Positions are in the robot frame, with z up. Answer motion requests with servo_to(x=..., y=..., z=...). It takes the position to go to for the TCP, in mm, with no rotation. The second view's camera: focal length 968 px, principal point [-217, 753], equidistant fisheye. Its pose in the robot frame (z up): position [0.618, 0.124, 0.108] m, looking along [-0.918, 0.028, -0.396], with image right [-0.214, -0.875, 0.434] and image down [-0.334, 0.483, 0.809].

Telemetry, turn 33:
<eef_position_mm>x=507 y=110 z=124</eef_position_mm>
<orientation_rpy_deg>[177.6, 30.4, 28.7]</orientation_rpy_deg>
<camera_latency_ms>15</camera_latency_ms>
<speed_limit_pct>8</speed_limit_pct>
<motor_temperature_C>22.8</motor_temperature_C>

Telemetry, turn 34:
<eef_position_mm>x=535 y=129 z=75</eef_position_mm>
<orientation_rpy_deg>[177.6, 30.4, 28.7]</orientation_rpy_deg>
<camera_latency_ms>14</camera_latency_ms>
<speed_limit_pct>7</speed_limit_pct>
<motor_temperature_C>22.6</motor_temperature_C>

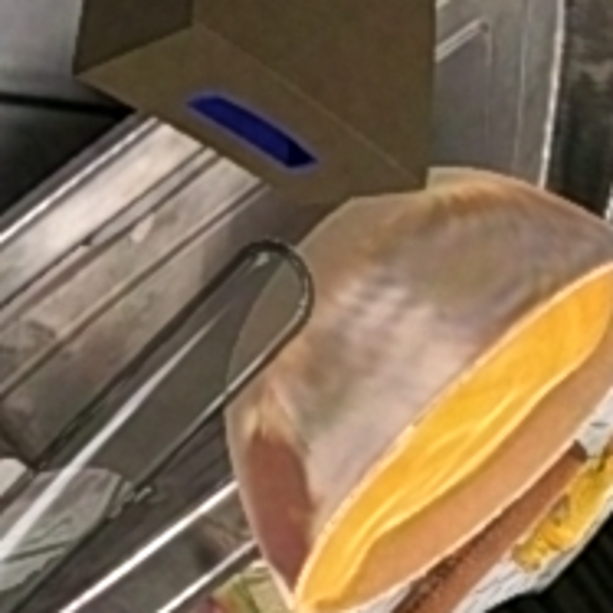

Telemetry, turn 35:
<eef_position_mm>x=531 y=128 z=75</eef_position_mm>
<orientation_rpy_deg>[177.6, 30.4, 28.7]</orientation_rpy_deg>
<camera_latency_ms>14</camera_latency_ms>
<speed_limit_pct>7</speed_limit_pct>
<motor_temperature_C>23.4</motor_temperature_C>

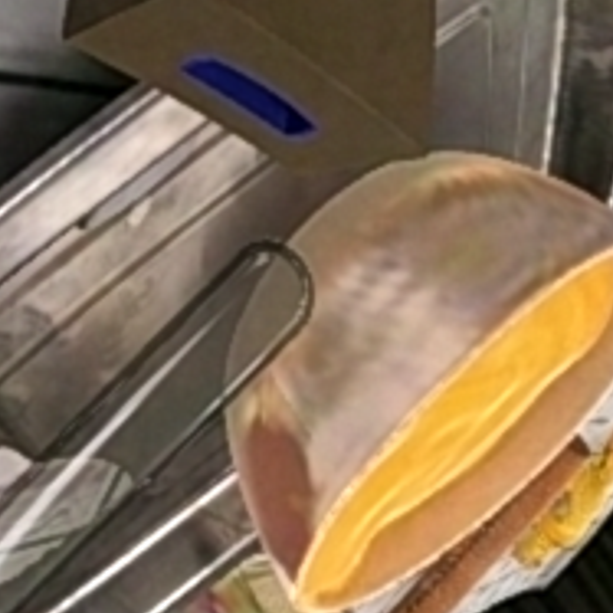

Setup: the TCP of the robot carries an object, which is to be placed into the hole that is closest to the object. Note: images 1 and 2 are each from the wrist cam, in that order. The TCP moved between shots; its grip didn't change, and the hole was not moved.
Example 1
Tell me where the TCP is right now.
x=531 y=128 z=75

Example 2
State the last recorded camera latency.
14 ms
